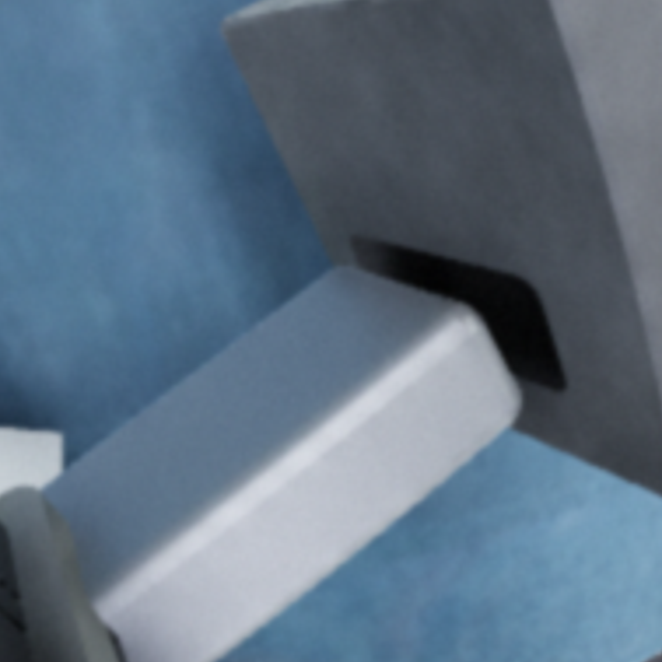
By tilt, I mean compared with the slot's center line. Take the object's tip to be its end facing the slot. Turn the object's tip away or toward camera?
away
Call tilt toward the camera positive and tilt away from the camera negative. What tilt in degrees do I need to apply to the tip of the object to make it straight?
-8°
